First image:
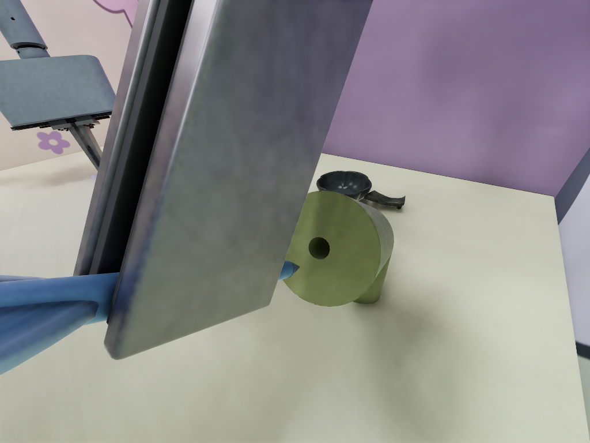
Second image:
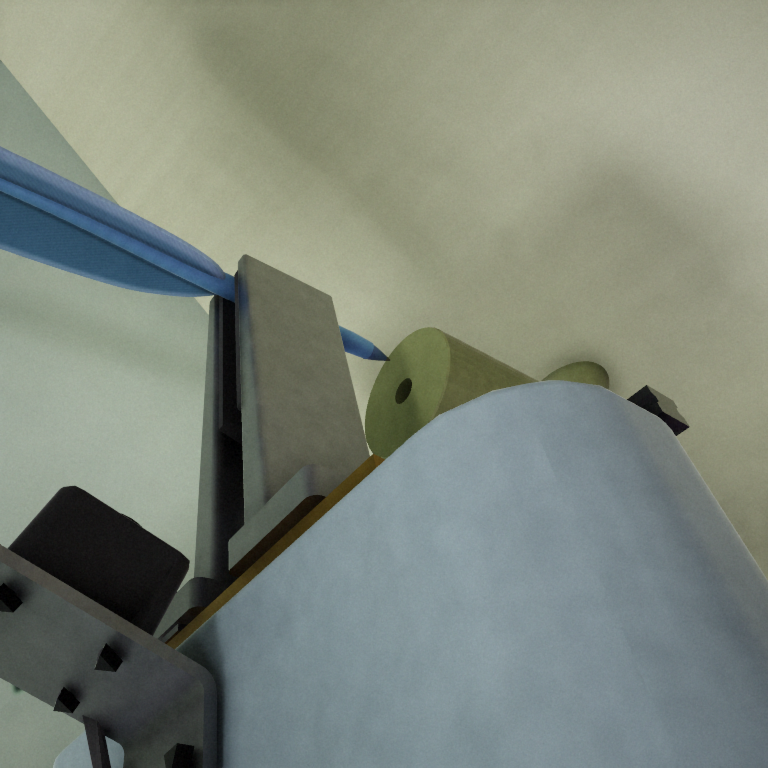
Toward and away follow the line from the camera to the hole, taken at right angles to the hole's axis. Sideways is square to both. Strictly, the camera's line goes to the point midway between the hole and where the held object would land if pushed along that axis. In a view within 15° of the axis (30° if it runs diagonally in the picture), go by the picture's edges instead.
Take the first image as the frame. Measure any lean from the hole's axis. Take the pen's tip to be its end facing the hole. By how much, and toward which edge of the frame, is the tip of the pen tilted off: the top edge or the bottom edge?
5° toward the bottom edge
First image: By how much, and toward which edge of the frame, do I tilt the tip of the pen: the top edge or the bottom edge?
5° toward the top edge
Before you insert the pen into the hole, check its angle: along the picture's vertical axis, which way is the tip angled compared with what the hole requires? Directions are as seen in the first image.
Down
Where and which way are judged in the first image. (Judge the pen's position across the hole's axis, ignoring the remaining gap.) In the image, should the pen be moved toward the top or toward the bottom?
Top
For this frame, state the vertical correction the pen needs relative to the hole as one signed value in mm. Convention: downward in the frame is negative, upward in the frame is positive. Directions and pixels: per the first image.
+4.5 mm
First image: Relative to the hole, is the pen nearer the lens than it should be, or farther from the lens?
Farther
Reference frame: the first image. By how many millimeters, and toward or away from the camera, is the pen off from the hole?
7.3 mm away from the camera.
